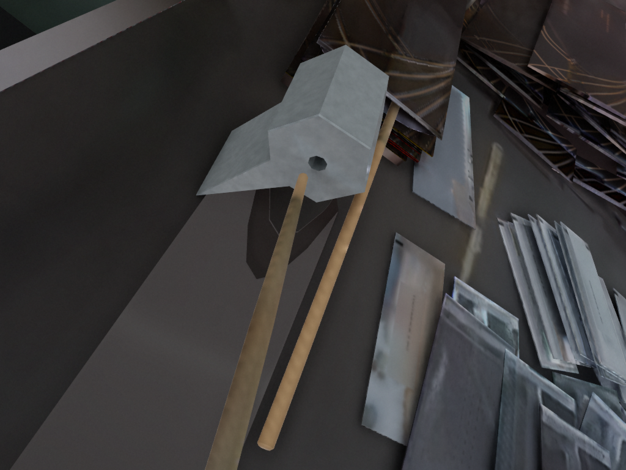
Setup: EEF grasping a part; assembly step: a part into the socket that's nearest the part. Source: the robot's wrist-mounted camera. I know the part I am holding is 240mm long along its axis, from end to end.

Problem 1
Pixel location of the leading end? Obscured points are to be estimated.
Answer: (303, 175)
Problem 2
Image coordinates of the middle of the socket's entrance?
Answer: (317, 163)
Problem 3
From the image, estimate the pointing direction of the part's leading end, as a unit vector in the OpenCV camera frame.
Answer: [0.13, -0.63, 0.77]
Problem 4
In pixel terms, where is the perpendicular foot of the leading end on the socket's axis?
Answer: (312, 178)
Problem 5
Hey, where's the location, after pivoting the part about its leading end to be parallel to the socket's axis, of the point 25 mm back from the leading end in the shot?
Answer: (281, 236)
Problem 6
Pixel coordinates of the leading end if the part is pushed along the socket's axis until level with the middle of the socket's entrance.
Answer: (308, 161)
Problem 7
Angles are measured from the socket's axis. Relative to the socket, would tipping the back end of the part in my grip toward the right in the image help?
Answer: No
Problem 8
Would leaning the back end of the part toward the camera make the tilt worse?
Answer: Yes
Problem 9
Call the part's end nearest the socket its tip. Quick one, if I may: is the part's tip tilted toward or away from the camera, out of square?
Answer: Away
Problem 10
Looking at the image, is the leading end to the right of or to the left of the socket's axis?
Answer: left
